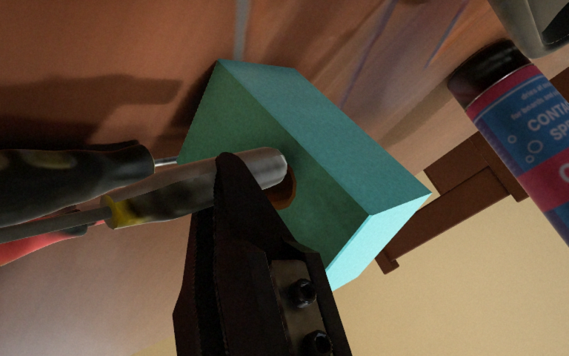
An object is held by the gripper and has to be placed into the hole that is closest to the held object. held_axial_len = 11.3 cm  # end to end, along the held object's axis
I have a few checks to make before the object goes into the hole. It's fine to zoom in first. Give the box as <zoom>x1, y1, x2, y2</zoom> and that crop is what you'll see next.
<zoom>150, 70, 350, 270</zoom>
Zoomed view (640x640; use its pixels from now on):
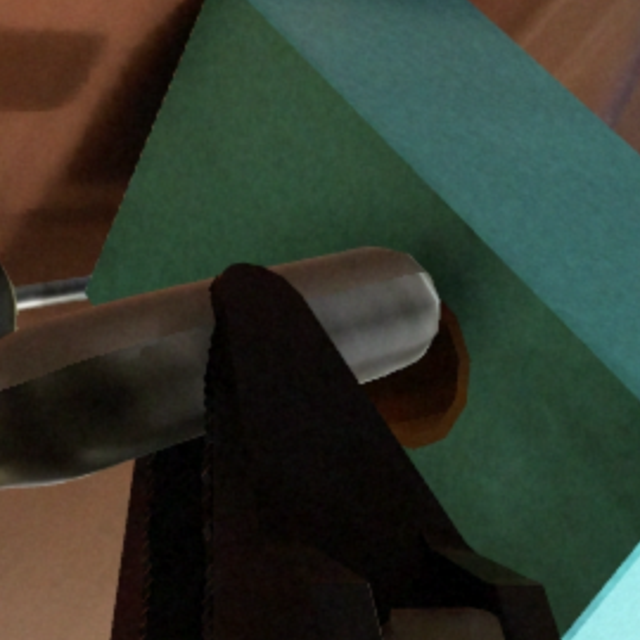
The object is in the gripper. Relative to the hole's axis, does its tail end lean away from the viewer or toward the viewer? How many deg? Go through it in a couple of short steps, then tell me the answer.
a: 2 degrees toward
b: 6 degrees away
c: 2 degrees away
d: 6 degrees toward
If it were straight, the object would be seen about 43° from end-on
It's seen about 41° from end-on
Its tail end leans 43 - 41 = 2° toward the viewer, so its leading end points away from the viewer
=> a
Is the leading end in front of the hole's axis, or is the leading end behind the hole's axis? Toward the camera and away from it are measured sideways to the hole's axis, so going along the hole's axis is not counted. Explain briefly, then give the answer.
Leading end at (404, 303), hole at (403, 364)
Gap along the axis ≈ 5.0 mm
Pushed straight in, it lands at (437, 299)
Its miss has a component of 43.6 px toward the viewer
Scale that way ≈ 7.13 px/mm
Offset = 43.6 / 7.13 = 6.1 mm
=> In front
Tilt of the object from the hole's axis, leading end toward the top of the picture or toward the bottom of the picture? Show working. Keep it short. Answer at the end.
Leading end at (404, 303)
30 mm back along its center line: (170, 364)
If it were straight, that would be at (158, 338)
The difference has a component of 28.3 px toward the bottom of the picture
At about 12.22 px/mm, that's 28.3 / 12.22 = 2.3 mm
Its tail end leans asin(2.3 / 30) = 4° that way, so its leading end points toward the top of the picture
=> Up
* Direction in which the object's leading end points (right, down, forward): [0.62, -0.19, 0.76]
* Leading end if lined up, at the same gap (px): (371, 370)
